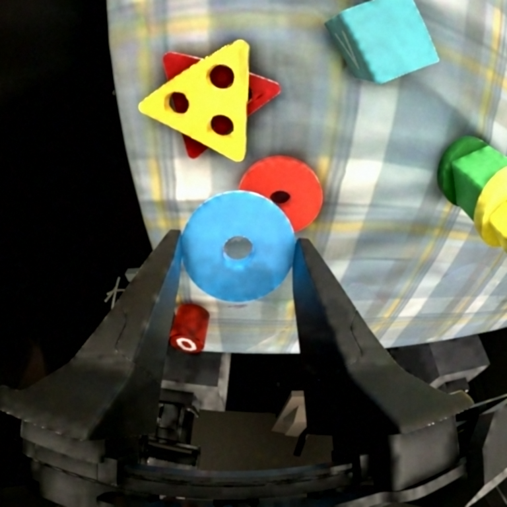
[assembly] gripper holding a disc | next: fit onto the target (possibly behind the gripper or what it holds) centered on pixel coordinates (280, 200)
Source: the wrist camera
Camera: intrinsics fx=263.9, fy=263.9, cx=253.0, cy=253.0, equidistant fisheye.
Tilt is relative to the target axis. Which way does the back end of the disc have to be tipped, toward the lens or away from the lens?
Away from the lens
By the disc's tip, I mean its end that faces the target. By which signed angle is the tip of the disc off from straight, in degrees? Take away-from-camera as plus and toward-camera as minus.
+22.6°
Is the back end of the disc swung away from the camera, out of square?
No
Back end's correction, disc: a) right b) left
b
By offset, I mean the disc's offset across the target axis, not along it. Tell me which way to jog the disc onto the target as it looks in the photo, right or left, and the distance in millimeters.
Right, 18.3 millimeters
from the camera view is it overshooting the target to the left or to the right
to the left
